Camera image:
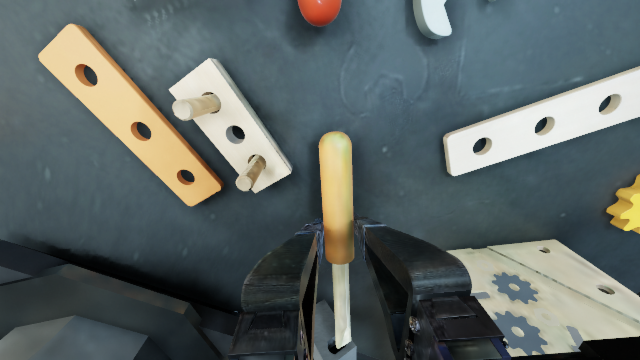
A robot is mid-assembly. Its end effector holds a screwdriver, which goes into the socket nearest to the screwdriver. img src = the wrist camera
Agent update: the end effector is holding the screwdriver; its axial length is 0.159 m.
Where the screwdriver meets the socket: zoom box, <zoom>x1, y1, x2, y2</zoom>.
<zoom>300, 260, 400, 360</zoom>
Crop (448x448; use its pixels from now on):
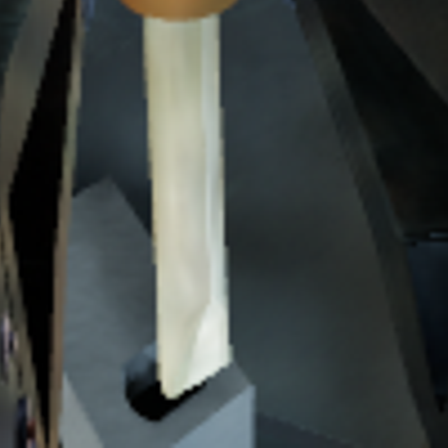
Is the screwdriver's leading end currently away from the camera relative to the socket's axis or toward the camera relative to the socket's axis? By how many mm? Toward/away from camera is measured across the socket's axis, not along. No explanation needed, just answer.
toward, 4.2 mm
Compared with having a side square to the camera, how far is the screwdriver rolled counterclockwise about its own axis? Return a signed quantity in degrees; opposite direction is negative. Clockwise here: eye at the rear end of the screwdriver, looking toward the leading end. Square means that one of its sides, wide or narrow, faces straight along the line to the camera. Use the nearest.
+32.6
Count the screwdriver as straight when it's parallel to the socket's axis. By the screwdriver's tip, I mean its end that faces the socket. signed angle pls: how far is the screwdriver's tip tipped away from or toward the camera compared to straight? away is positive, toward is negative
-11.4°
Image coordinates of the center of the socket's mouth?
[163, 374]
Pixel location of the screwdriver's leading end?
[195, 375]
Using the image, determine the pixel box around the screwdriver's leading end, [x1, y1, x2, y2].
[159, 349, 230, 403]
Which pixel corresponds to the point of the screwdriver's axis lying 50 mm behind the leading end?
[184, 128]
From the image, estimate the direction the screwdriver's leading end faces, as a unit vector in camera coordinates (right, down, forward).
[0.06, 0.97, 0.24]
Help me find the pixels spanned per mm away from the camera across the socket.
6.3
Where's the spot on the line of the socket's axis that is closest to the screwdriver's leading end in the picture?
[162, 349]
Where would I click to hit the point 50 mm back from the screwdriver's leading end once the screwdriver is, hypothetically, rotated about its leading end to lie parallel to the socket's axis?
[187, 182]
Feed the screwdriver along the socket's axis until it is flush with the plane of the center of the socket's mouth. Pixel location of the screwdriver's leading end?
[196, 401]
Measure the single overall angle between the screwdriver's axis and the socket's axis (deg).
11.4 degrees
